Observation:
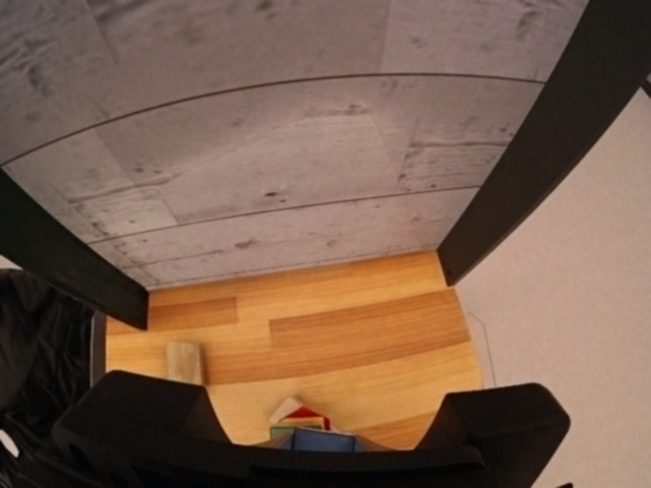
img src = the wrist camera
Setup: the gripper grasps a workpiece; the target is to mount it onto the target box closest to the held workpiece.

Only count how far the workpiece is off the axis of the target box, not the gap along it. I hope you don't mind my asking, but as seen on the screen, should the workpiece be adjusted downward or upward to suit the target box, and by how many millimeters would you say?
Upward, 2.0 mm

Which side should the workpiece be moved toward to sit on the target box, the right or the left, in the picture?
left

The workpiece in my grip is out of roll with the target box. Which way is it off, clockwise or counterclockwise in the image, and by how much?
Clockwise, by 12°.

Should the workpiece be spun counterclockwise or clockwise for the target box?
Counterclockwise
